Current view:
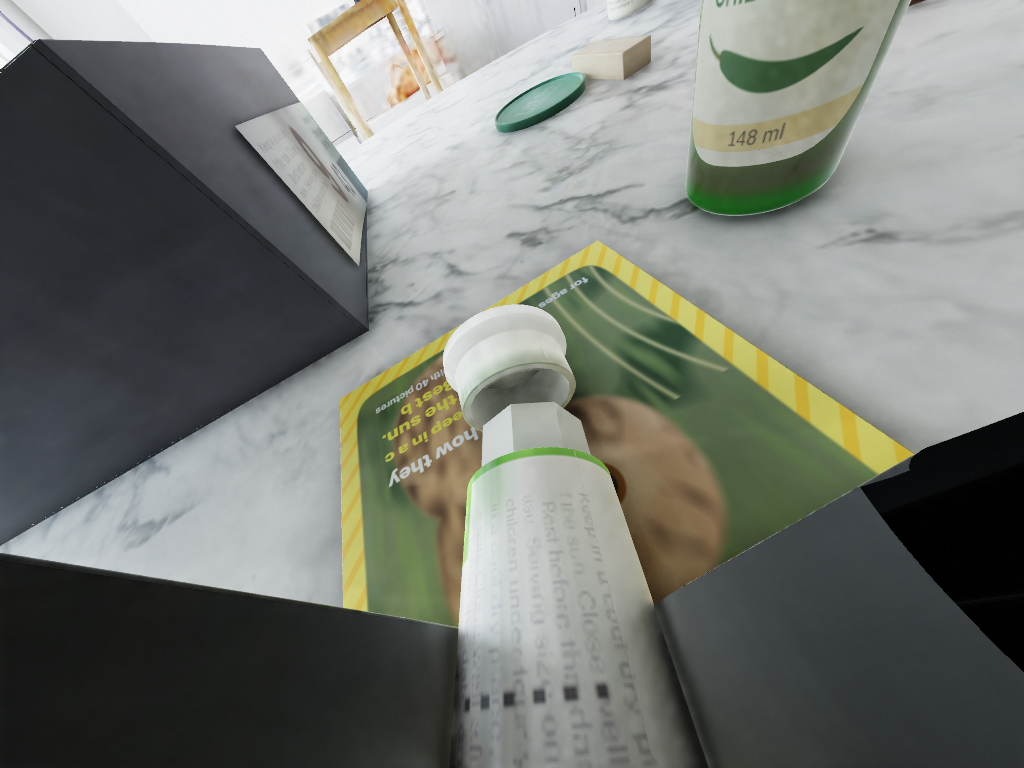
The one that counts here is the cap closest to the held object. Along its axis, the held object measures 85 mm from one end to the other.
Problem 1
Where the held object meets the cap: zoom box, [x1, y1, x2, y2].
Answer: [290, 268, 790, 768]
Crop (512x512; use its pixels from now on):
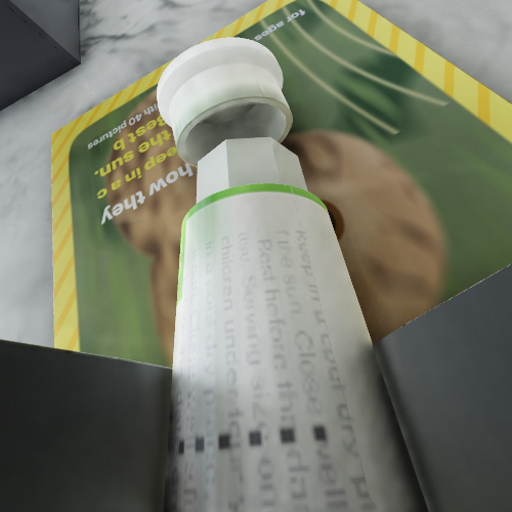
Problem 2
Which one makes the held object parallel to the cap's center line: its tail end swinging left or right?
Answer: Right
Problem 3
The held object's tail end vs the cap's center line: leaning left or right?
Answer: Left
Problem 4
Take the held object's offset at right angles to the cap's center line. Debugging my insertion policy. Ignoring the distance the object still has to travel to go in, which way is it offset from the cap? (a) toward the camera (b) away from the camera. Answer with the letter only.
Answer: b
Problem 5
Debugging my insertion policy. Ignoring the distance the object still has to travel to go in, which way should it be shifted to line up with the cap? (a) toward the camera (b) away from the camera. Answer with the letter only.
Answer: a
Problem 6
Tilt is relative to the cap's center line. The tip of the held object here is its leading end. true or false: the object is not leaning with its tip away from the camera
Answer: false
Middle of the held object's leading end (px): [247, 172]
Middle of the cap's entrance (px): [236, 138]
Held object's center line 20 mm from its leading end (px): [258, 258]
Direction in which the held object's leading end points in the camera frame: [-0.05, -0.66, 0.75]
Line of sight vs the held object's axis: 51°
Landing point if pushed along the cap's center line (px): [237, 143]
